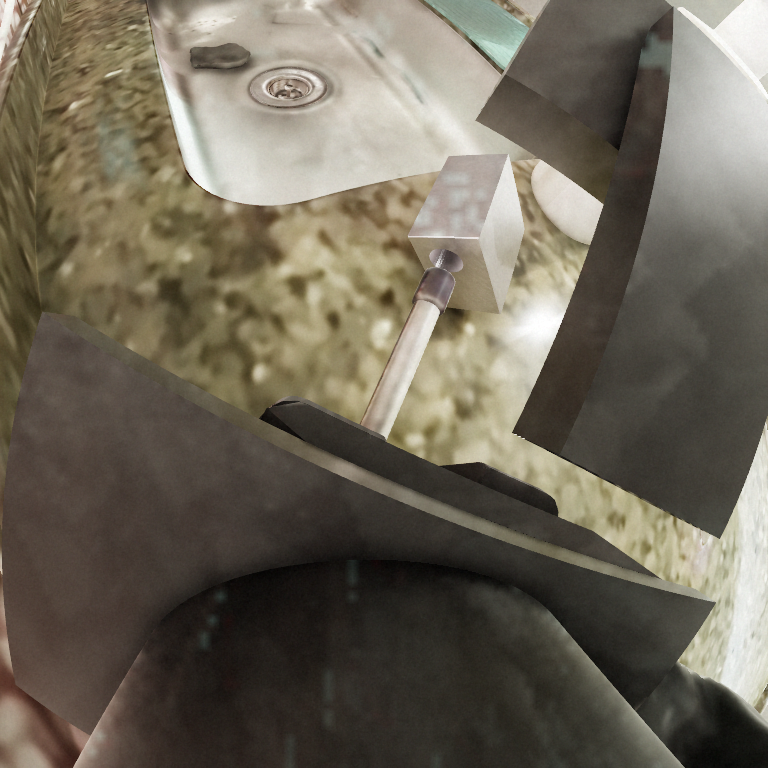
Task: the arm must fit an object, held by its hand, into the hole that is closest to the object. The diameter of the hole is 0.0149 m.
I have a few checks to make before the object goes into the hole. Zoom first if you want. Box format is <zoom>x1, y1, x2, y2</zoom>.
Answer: <zoom>350, 200, 550, 400</zoom>
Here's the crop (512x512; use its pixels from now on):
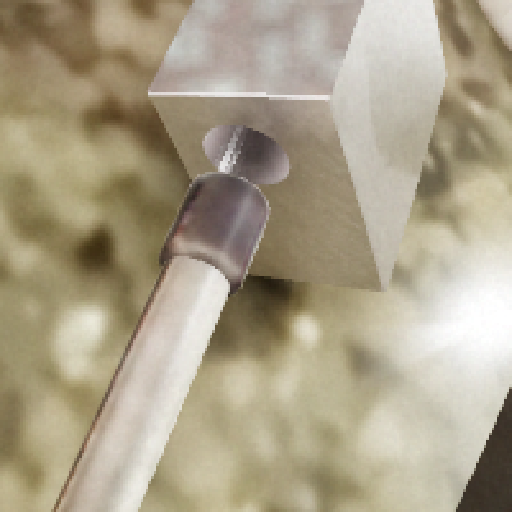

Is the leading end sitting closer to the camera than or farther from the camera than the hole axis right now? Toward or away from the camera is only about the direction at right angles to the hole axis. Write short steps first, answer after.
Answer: Leading end at (231, 196), hole at (246, 155)
Gap along the axis ≈ 5.9 mm
Pushed straight in, it lands at (242, 170)
Its miss has a component of 14.7 px farther from the camera
Scale that way ≈ 3.49 px/mm
Offset = 14.7 / 3.49 = 4.2 mm
So: farther

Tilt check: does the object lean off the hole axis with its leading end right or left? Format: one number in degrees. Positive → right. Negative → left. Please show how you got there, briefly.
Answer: Leading end at (231, 196)
50 mm back along its center line: (118, 460)
If it were straight, that would be at (121, 464)
The difference has a component of 3.5 px left
At about 6.93 px/mm, that's 3.5 / 6.93 = 0.5 mm
Its rear end leans asin(0.5 / 50) = 1° that way, so its leading end points right
So: +1

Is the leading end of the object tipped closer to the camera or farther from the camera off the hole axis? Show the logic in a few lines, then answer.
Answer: Leading end at (231, 196)
50 mm back along its center line: (118, 460)
If it were straight, that would be at (121, 464)
The difference has a component of 3.1 px closer to the camera
At about 2.06 px/mm, that's 3.1 / 2.06 = 1.5 mm
Its rear end leans asin(1.5 / 50) = 2° that way, so its leading end points farther from the camera
So: farther

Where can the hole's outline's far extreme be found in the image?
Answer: (236, 179)

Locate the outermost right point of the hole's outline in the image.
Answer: (288, 173)

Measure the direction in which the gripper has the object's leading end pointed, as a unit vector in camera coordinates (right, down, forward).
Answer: [0.38, -0.87, 0.30]
